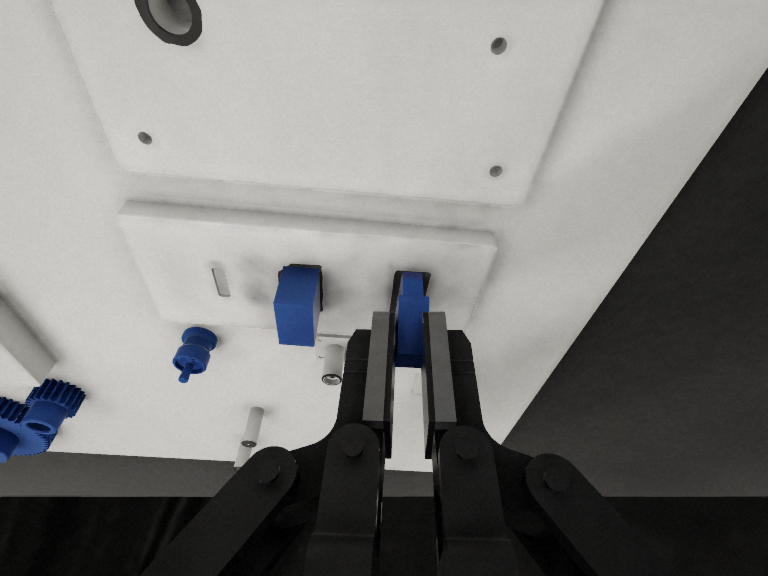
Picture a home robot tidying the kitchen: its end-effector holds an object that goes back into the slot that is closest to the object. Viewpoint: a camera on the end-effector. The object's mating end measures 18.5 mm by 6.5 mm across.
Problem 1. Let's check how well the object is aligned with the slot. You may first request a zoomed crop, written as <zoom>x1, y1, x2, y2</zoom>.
<zoom>290, 210, 480, 400</zoom>
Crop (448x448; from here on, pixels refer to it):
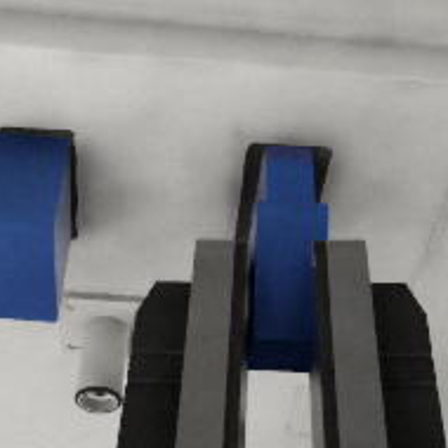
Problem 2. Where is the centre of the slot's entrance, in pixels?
(279, 203)
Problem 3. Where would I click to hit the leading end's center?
(280, 184)
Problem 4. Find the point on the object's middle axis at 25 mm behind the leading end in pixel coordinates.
(283, 345)
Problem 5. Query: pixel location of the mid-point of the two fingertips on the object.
(279, 324)
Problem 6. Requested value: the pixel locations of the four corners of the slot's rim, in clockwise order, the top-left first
(262, 154), (314, 159), (294, 246), (246, 243)
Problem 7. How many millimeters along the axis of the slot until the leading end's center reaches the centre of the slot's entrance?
2 mm
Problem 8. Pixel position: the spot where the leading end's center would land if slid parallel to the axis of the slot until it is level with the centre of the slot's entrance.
(280, 175)
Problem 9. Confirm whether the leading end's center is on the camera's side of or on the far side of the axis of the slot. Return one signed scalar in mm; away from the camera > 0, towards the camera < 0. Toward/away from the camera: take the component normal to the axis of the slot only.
-6
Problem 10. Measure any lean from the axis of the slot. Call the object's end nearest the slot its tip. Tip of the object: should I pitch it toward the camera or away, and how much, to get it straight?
Away, 10°
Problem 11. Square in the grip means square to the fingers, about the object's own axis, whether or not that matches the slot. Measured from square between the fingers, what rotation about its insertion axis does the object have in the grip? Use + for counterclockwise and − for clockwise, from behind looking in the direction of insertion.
-6°
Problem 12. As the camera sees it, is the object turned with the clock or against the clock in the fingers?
with
